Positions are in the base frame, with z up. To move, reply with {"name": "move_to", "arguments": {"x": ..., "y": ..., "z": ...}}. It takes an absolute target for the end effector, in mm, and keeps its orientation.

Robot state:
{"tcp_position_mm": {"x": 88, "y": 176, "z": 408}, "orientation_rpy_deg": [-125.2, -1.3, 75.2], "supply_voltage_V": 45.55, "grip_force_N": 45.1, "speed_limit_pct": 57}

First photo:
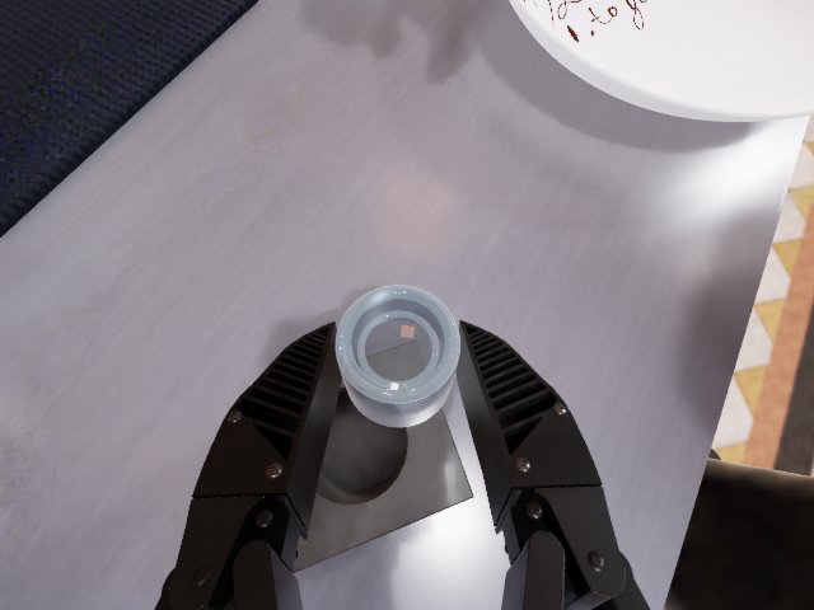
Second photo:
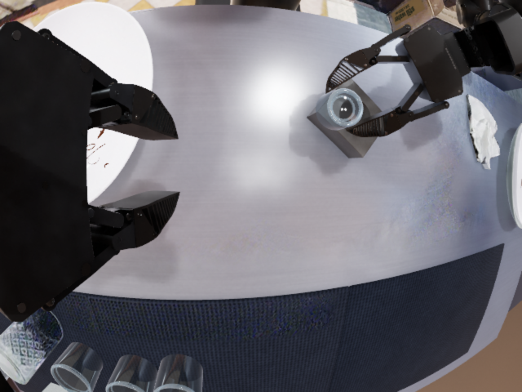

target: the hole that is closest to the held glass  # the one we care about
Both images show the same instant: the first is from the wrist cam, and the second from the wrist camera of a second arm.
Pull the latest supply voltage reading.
45.55 V
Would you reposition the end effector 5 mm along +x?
{"name": "move_to", "arguments": {"x": 93, "y": 176, "z": 408}}
